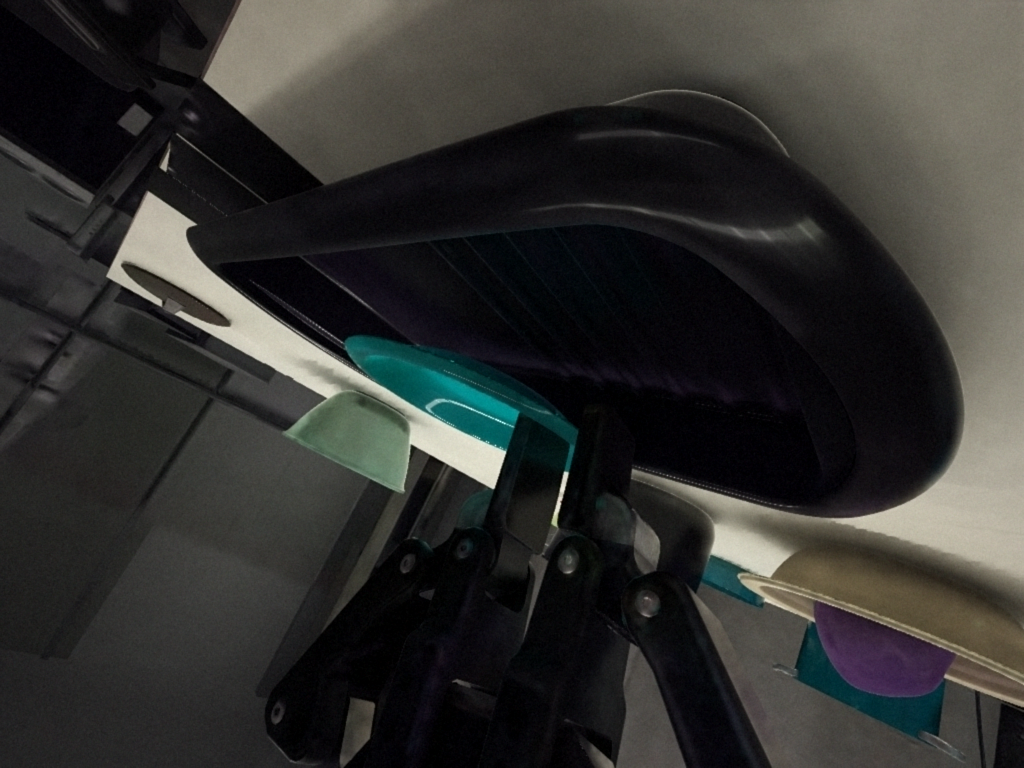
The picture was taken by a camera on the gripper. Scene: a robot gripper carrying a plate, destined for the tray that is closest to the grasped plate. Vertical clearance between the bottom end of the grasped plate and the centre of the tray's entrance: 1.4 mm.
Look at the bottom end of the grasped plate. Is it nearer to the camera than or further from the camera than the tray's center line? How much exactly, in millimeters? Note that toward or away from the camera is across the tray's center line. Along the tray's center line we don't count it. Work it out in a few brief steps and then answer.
Leading end at [489, 389], tray at [464, 371]
Gap along the axis ≈ 1.4 mm
Pushed straight in, it lands at [490, 385]
Its miss has a component of 0.6 px further from the camera
Scale that way ≈ 0.68 px/mm
Offset = 0.6 / 0.68 = 0.9 mm
Final answer: Further, 0.9 mm
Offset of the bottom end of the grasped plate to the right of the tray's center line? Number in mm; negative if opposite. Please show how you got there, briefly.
Leading end at [489, 389], tray at [464, 371]
Gap along the axis ≈ 1.4 mm
Pushed straight in, it lands at [490, 385]
Its miss has a component of 30.0 px to the right
Scale that way ≈ 2.81 px/mm
Offset = 30.0 / 2.81 = 10.7 mm
Final answer: +10.7
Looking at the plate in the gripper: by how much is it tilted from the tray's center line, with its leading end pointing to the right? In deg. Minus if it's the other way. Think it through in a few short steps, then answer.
Leading end at [489, 389]
10 mm back along its center line: [477, 413]
If it were straight, that would be at [476, 413]
The difference has a component of 0.0 px to the right
At about 2.84 px/mm, that's 0.0 / 2.84 = 0.0 mm
Its tail end leans asin(0.0 / 10) = 0° that way
Final answer: 0
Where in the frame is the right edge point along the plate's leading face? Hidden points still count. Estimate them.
[565, 427]
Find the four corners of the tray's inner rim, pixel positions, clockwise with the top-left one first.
[196, 265], [808, 202], [869, 533], [406, 400]
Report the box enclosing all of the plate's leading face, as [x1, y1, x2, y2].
[411, 342, 569, 428]
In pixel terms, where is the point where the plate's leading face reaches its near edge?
[503, 368]
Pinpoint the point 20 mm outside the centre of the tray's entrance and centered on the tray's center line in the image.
[438, 421]
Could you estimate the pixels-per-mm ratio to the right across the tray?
2.8
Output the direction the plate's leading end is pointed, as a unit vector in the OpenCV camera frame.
[0.42, -0.87, 0.27]
